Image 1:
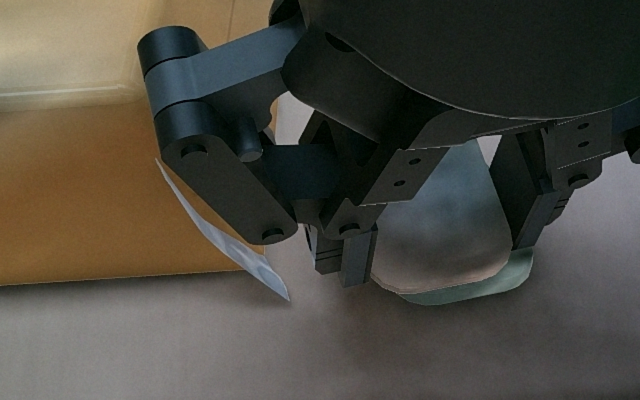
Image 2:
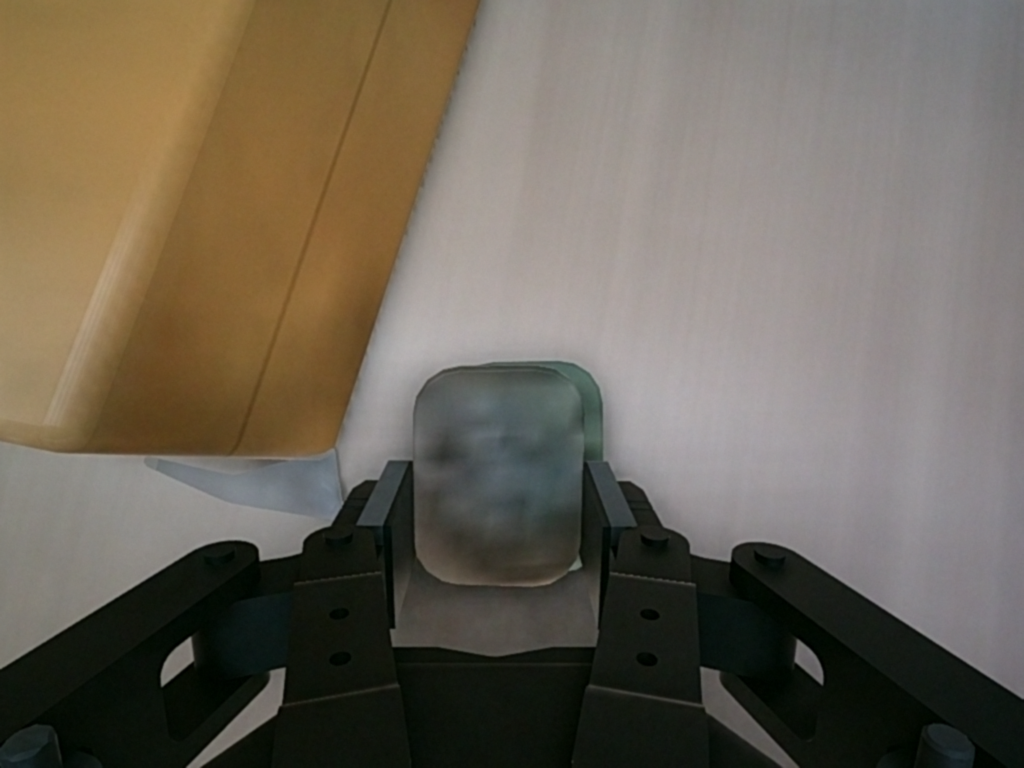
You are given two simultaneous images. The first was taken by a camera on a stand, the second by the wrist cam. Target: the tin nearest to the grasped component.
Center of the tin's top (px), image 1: (442, 216)
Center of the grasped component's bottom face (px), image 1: (420, 200)
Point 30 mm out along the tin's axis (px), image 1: (444, 132)
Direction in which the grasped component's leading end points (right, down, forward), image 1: [-0.02, 0.48, 0.87]
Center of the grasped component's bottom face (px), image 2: (497, 475)
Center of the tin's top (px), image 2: (526, 464)
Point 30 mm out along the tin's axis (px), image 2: (532, 463)
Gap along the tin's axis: 10.5 mm
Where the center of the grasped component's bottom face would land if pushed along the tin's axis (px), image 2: (497, 474)
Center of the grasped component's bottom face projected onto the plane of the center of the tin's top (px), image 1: (419, 228)

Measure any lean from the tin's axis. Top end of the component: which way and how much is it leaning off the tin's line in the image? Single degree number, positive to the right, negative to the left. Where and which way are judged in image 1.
5°

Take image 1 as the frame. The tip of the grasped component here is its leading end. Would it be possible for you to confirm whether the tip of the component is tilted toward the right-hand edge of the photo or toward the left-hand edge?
It is tilted toward the left-hand edge.

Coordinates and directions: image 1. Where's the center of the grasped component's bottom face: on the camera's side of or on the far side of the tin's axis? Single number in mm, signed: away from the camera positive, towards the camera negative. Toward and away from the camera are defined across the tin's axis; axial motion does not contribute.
-4.8

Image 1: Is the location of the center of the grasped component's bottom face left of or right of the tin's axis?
Left

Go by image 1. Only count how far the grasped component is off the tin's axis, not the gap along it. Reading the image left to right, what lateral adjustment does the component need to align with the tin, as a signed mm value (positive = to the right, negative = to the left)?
+6.1 mm

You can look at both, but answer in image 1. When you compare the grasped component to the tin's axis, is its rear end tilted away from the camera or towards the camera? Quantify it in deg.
Towards, 18°

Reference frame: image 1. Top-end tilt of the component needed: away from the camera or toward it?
The top end needs tilting 18° away from the camera.

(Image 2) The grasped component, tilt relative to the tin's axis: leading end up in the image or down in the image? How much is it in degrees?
Up, 19°

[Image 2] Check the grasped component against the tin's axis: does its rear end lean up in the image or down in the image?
Down
